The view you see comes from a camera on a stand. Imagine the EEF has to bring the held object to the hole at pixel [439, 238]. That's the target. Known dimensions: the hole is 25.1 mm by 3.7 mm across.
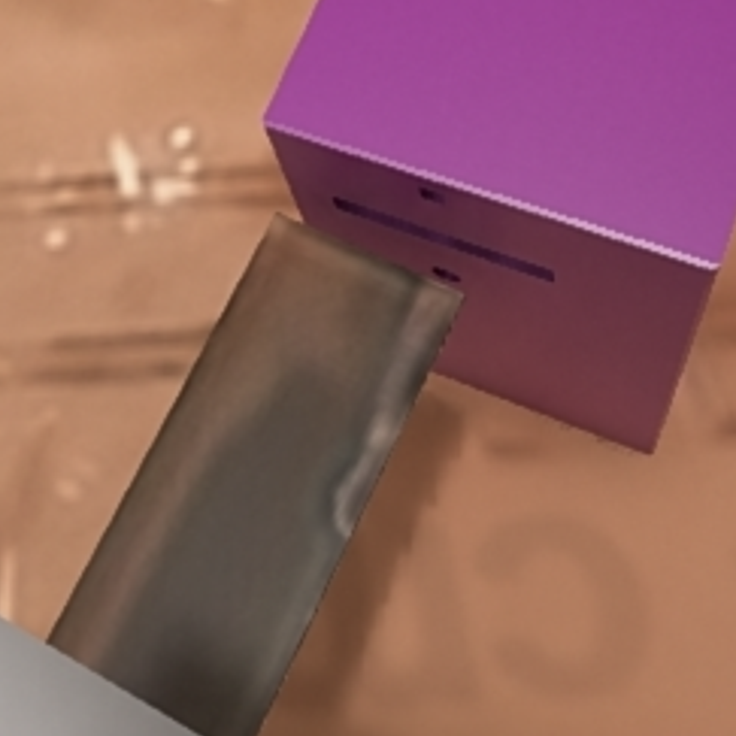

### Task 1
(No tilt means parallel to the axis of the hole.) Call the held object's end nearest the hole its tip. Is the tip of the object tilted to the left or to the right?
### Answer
The tip is tilted to the right.
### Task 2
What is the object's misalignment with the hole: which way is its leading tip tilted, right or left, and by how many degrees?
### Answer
Right, 3 degrees
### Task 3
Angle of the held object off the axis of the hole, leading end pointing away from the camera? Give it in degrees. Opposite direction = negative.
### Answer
+1
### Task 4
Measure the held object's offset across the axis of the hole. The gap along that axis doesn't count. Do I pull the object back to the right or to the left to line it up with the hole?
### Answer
right
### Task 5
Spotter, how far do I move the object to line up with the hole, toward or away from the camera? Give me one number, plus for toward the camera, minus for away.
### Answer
+2.9 mm
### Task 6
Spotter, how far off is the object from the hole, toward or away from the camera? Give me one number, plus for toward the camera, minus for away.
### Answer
-2.9 mm
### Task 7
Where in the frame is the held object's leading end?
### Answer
(368, 253)
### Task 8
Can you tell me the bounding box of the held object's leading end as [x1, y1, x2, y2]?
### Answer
[278, 211, 463, 297]
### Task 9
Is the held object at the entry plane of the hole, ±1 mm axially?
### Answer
No
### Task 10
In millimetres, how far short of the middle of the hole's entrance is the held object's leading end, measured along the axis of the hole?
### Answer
3.9 mm
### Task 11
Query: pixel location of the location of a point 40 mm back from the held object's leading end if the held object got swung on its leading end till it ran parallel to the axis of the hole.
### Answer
(220, 597)
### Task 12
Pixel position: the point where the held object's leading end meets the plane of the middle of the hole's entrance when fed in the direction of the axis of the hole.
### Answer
(381, 222)
